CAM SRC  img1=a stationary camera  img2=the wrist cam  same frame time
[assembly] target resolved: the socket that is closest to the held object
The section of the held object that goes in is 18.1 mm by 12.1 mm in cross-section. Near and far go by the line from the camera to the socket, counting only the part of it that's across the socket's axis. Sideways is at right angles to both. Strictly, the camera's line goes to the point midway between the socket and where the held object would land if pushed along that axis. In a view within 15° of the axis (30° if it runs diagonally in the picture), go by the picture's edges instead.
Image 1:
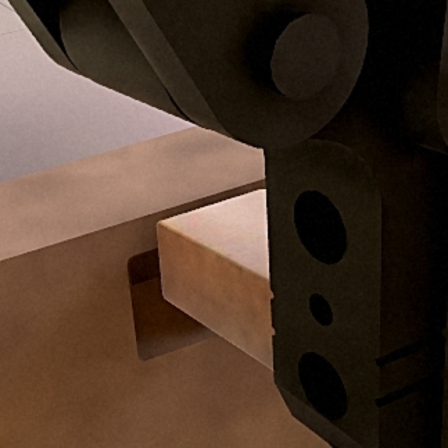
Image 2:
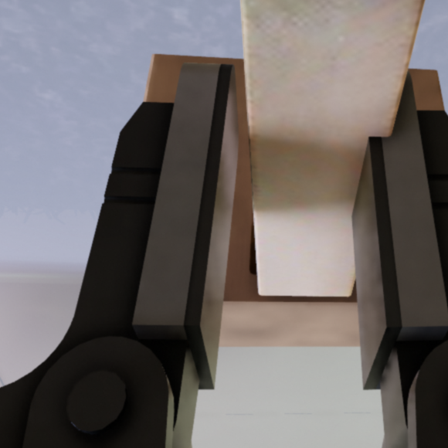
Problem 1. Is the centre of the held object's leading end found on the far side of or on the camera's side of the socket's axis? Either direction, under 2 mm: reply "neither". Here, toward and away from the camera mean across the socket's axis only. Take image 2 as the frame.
Camera's side

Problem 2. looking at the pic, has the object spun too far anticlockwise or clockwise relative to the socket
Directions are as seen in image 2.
clockwise

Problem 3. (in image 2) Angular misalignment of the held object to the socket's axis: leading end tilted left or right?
Right

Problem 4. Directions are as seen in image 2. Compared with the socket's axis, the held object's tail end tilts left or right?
Left

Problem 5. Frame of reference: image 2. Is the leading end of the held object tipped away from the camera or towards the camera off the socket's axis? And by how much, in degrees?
Away, 2°

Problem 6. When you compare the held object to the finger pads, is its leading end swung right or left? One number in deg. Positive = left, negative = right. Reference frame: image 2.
0
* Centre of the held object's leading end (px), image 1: (212, 242)
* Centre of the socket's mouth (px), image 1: (204, 287)
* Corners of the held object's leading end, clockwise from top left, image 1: (153, 220), (263, 186), (266, 262), (160, 298)
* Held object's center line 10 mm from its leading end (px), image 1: (256, 266)
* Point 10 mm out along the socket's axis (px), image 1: (242, 316)
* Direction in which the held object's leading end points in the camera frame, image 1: [-0.38, -0.31, 0.87]
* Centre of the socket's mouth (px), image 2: (307, 234)
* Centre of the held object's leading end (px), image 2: (305, 267)
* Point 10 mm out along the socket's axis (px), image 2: (312, 211)
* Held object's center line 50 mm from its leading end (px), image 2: (319, 124)
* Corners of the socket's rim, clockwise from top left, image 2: (252, 196), (360, 199), (366, 276), (249, 274)
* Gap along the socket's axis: 2.0 mm
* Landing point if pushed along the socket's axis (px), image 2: (304, 271)
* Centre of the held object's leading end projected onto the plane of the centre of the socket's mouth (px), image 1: (204, 237)
